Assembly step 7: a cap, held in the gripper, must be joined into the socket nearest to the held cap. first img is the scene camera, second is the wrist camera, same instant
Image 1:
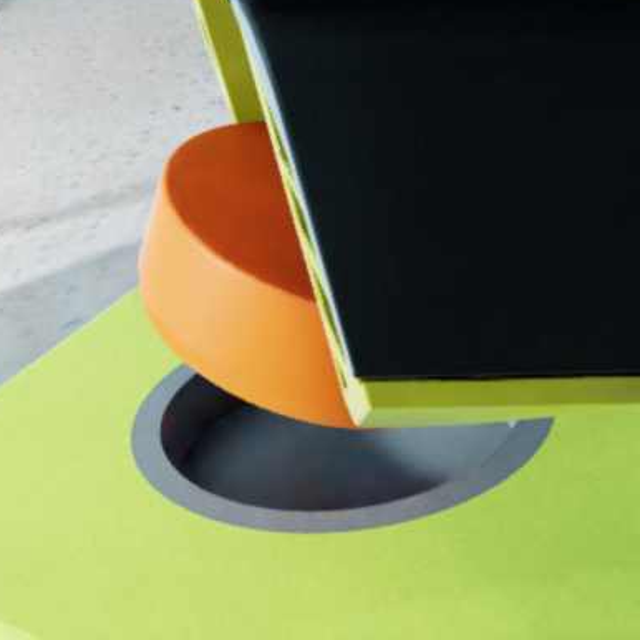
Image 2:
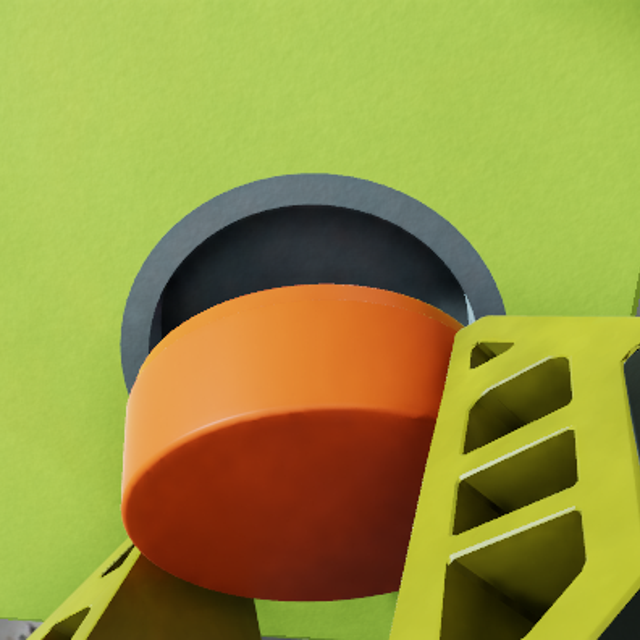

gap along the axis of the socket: 15.6 mm
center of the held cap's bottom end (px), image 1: [307, 312]
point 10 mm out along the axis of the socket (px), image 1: [321, 347]
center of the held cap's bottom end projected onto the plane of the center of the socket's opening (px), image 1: [323, 403]
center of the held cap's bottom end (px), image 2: [311, 405]
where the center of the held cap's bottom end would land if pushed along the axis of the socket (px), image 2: [313, 355]
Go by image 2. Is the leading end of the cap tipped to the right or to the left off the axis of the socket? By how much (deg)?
5.4° left
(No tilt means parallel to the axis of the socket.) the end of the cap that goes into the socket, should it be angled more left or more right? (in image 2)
right
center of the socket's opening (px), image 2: [310, 363]
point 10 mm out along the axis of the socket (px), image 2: [309, 394]
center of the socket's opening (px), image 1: [331, 405]
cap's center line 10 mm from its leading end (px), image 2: [316, 466]
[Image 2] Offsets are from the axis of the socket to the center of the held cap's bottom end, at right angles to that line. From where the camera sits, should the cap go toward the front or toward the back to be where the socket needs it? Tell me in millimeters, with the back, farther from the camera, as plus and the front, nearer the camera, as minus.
+1.4 mm
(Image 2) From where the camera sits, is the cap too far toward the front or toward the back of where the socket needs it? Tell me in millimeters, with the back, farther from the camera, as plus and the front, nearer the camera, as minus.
-1.4 mm
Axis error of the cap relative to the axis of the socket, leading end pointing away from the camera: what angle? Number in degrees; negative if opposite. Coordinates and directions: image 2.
-24.4
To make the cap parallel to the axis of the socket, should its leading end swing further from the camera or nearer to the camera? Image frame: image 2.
further
